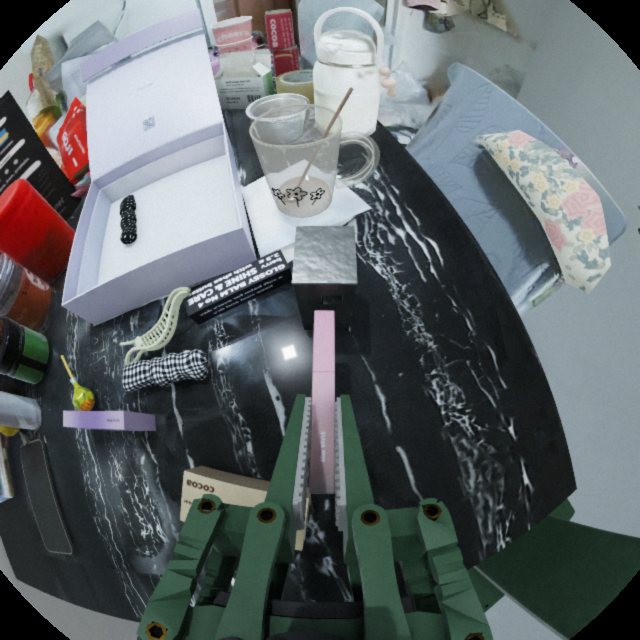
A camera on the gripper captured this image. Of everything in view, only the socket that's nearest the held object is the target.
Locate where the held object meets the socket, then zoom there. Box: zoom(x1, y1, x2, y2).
zoom(260, 270, 370, 380)
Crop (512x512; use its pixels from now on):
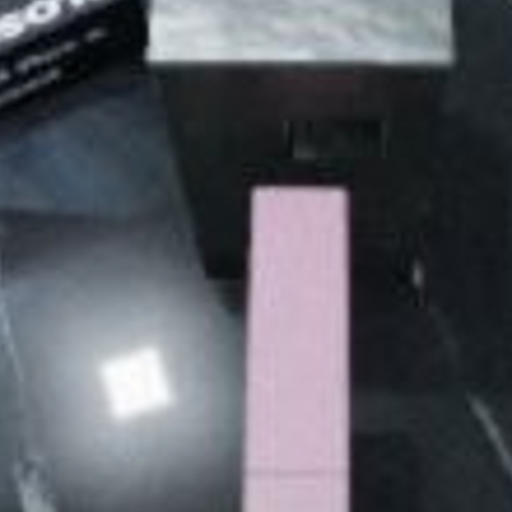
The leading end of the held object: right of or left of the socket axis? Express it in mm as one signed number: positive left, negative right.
+5
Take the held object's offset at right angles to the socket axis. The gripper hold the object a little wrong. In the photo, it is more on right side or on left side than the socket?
Left side
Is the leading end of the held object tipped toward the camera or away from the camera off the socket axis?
away
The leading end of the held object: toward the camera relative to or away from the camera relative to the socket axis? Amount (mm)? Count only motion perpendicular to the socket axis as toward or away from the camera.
toward, 3 mm
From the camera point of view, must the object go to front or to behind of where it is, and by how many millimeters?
To behind, 3 mm
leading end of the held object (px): (299, 210)
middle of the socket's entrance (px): (336, 139)
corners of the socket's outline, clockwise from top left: (284, 118), (388, 118), (384, 160), (287, 159)
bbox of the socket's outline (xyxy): [284, 118, 388, 160]
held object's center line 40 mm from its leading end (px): (296, 472)
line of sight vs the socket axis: 65°
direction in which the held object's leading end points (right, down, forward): [0.02, -0.85, 0.52]
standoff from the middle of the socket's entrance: 12 mm
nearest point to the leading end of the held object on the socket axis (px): (335, 217)
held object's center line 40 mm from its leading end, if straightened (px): (294, 486)
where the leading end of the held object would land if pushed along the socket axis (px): (300, 132)
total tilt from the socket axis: 10°
